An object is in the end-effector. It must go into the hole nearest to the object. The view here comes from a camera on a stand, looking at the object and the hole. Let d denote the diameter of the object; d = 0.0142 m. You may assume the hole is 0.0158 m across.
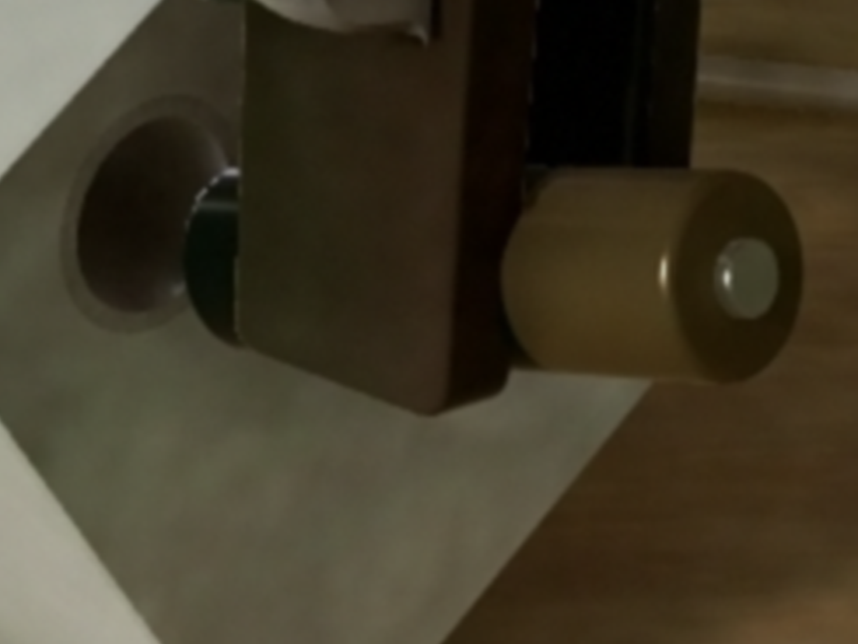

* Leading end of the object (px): (244, 256)
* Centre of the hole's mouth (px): (154, 215)
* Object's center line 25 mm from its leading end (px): (479, 266)
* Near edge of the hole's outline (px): (88, 186)
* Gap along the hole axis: 9.9 mm
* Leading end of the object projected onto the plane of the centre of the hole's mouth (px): (156, 217)
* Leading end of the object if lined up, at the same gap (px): (242, 254)
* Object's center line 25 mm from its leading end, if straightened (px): (486, 363)

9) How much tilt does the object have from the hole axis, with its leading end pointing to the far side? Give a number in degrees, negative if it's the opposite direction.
+9

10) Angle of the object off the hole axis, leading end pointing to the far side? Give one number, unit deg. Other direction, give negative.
+9

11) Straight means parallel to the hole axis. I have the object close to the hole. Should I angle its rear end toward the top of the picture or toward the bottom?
Bottom

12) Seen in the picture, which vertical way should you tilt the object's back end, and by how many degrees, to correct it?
Down, 14°

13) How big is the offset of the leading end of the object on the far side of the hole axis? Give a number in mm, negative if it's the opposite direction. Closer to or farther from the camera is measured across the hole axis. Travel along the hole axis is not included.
+0.3
